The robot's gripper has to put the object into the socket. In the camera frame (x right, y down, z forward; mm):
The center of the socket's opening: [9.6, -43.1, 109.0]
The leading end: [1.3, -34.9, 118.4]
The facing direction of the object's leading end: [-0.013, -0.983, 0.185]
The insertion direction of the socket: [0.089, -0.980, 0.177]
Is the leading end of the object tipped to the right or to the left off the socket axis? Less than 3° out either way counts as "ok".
Left

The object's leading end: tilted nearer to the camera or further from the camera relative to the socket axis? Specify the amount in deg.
0°

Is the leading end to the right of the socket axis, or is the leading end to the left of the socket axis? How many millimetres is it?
Left, 7.8 mm

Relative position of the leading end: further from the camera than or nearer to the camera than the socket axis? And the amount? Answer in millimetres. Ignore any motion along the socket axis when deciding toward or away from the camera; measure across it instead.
Further, 10.7 mm
